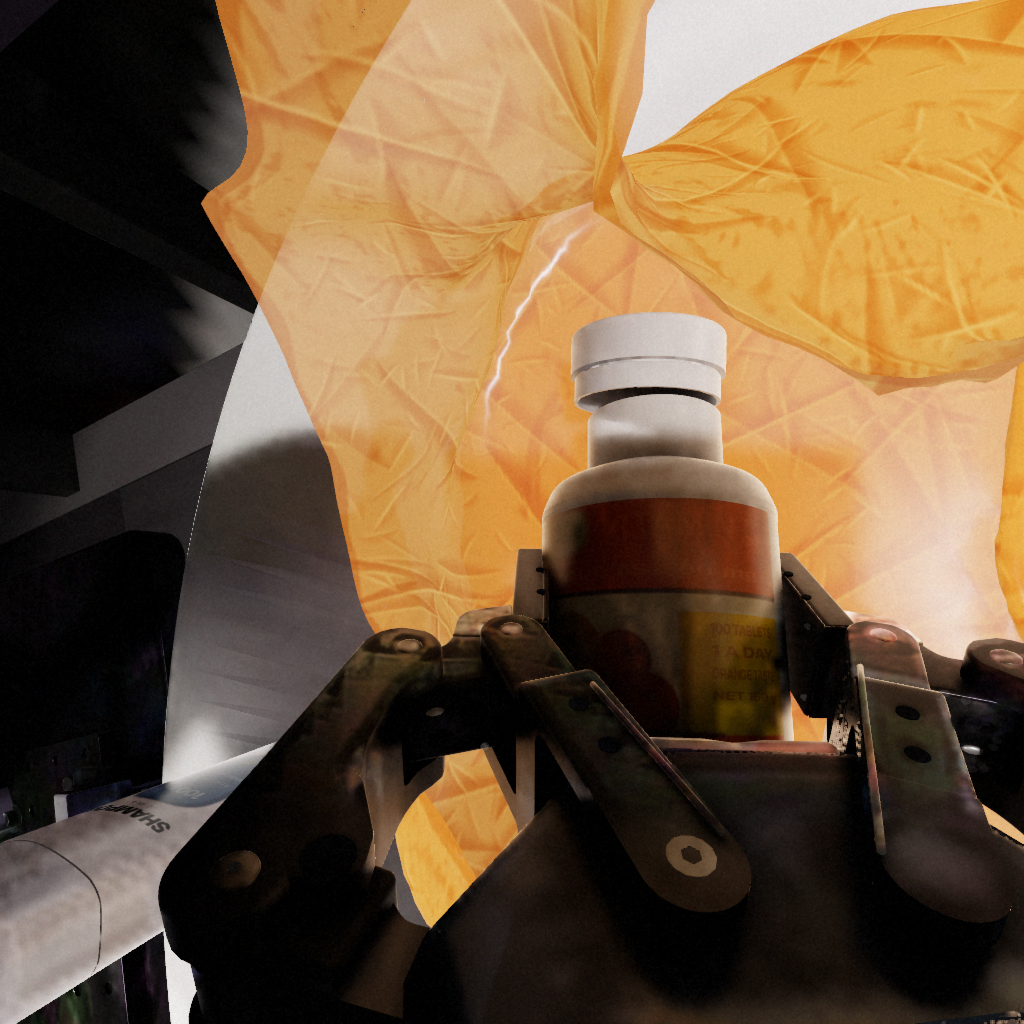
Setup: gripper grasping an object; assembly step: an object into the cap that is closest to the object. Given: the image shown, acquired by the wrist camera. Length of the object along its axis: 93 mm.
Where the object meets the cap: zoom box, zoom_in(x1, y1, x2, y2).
zoom_in(350, 250, 970, 870)
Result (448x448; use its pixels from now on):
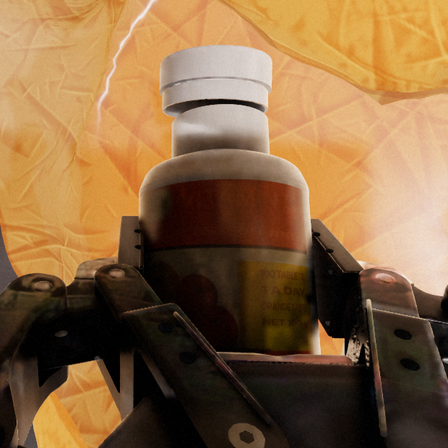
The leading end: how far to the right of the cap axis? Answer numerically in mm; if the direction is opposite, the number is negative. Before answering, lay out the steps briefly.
Leading end at (218,124), cap at (213,110)
Gap along the axis ≈ 5.8 mm
Pushed straight in, it lands at (219,108)
Its miss has a component of 5.4 px right
Scale that way ≈ 2.88 px/mm
Offset = 5.4 / 2.88 = 1.9 mm
=> 1.9
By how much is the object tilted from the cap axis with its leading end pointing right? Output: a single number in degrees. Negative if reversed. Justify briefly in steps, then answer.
Leading end at (218,124)
50 mm back along its center line: (222,268)
If it were straight, that would be at (215,268)
The difference has a component of 6.3 px right
At about 3.08 px/mm, that's 6.3 / 3.08 = 2.0 mm
Its tail end leans asin(2.0 / 50) = 2° that way, so its leading end points left
=> -2
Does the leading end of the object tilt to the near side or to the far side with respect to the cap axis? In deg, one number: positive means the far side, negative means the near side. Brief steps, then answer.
If it were straight, the object would be seen about 79° from end-on
It's seen about 67° from end-on
Its tail end leans 79 - 67 = 12° to the near side, so its leading end points to the far side
=> 12
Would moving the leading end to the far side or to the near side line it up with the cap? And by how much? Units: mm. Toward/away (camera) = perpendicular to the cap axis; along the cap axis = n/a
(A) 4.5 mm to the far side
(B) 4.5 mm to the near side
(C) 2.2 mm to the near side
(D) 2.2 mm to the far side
A
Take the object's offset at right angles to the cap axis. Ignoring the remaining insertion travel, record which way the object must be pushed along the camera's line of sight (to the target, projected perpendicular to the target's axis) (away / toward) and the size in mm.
Away, 4.5 mm
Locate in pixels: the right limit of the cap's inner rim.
(265,110)
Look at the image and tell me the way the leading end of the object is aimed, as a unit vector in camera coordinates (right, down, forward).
[0.03, -0.96, 0.27]
